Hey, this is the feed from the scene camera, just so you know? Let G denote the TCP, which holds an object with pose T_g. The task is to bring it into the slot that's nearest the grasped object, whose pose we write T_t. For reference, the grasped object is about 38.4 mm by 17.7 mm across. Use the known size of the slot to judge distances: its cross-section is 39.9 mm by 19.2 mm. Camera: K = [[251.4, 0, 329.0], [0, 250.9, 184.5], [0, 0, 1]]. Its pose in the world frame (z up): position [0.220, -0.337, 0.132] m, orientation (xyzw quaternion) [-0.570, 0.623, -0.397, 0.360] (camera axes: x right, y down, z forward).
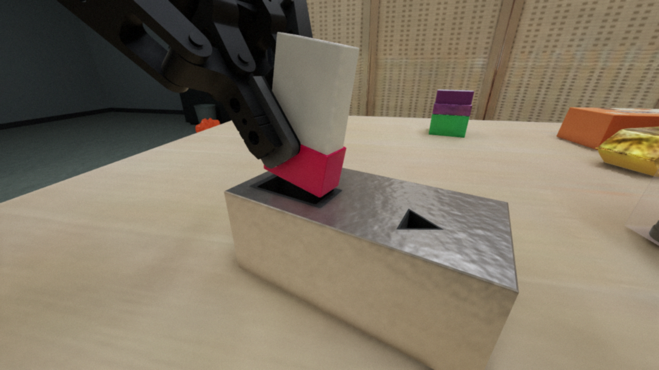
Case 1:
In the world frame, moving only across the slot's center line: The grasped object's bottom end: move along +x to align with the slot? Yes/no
yes
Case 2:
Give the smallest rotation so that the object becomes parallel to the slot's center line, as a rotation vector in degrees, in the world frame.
[-9, 6, 0]
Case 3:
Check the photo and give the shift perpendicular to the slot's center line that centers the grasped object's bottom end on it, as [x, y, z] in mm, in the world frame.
[2.2, 3.4, 0.0]
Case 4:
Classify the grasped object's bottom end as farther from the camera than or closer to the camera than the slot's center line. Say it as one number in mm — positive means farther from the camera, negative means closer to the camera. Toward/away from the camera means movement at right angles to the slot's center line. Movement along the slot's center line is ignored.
-2.4
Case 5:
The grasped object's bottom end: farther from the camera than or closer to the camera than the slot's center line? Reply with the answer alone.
closer
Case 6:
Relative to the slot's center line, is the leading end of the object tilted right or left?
left
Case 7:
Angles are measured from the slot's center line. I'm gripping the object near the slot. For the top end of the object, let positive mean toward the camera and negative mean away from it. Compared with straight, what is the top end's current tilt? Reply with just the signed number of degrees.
7
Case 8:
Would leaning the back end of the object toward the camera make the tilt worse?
Yes
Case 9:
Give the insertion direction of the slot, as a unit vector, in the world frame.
[0.00, 0.00, -1.00]
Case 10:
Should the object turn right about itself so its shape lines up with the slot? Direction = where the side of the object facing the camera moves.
yes
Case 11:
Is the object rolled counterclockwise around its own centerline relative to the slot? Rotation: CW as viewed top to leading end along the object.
no
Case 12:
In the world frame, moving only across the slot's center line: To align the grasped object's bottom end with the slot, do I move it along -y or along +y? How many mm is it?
3.4 mm +y
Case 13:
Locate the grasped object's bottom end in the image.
(300, 176)
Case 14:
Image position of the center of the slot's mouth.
(295, 188)
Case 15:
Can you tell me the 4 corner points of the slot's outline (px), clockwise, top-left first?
(256, 186), (278, 175), (334, 189), (315, 204)
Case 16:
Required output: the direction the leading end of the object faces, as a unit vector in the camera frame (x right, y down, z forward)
[-0.16, 0.85, 0.51]
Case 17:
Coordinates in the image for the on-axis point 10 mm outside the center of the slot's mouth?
(294, 171)
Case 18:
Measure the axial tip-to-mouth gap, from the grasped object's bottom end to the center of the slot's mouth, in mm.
7.7
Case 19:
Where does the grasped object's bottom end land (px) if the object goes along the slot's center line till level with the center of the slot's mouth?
(301, 189)
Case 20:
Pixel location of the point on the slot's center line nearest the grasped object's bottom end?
(294, 175)
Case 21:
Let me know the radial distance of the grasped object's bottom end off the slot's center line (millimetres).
4.1
